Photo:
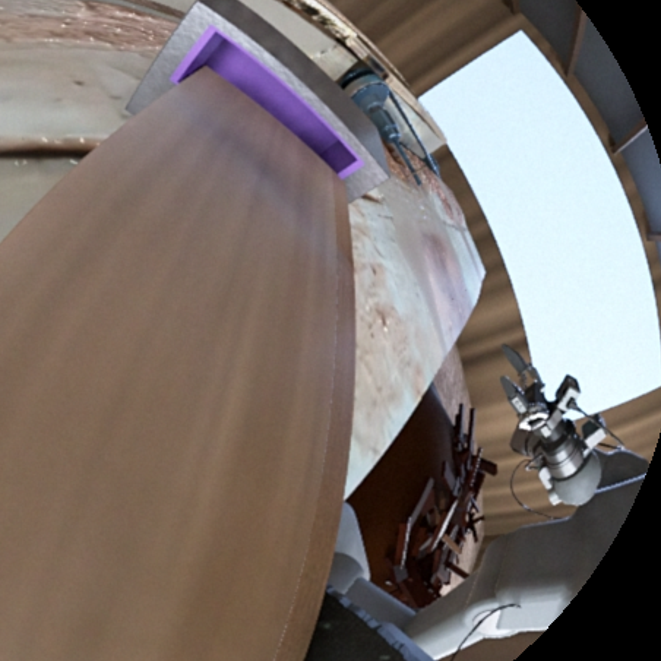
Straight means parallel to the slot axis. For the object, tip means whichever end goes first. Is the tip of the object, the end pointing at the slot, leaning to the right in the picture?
No

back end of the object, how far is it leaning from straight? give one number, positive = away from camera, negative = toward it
-4°

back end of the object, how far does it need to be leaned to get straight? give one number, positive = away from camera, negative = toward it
+4°

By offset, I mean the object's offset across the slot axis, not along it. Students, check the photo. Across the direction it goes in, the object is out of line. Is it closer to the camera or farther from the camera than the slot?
Farther

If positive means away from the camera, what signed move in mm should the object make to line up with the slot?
-14.1 mm

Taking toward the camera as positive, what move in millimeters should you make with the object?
14.1 mm

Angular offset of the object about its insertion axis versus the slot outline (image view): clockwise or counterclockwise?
counterclockwise

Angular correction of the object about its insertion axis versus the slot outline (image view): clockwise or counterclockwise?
clockwise
